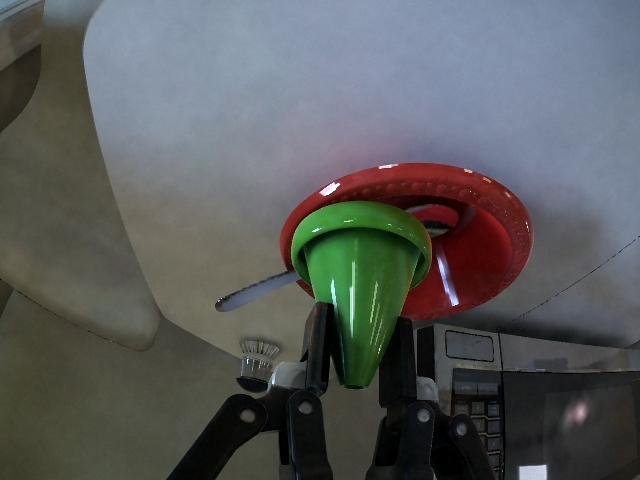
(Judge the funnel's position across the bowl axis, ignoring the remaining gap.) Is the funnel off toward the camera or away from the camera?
toward the camera
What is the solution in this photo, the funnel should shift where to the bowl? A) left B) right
B
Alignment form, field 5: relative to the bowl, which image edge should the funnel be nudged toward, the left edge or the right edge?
Right edge
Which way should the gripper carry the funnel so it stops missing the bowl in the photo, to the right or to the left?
It should carry it to the right.
